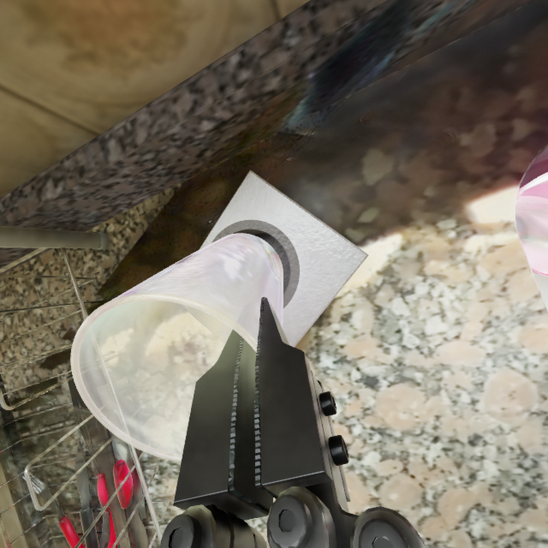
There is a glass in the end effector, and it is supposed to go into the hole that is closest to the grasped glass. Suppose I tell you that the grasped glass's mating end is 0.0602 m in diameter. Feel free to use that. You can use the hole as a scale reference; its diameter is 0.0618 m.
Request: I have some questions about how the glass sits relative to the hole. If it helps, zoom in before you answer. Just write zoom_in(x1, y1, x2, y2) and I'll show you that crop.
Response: zoom_in(30, 110, 320, 400)
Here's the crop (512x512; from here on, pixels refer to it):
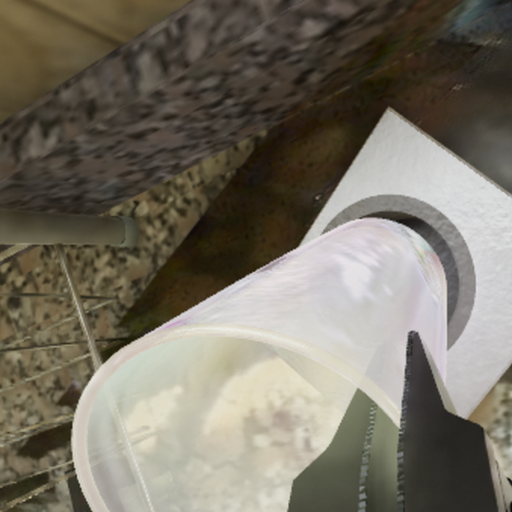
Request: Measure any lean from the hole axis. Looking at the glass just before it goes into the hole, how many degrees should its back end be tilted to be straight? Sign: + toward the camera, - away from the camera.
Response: -6°
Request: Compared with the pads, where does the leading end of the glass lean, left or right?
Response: Right
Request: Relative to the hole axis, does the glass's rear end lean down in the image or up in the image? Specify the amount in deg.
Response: 18° down
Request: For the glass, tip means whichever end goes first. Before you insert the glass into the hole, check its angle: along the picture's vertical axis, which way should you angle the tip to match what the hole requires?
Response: Down
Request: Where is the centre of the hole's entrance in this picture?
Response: x=387, y=284
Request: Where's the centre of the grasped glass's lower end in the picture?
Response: x=378, y=284
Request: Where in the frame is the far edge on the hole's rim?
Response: x=322, y=293
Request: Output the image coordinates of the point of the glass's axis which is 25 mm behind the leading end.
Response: x=363, y=309
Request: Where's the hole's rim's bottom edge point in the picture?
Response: x=398, y=355
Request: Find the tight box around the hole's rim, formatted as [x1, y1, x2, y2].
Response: [321, 210, 459, 355]
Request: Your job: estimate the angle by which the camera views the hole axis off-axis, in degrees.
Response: 20
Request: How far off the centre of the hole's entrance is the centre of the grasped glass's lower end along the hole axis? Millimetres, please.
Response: 12.3 mm
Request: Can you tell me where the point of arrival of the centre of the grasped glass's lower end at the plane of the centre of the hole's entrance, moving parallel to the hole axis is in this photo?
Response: x=388, y=283
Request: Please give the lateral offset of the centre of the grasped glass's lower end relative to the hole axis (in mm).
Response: 0.5
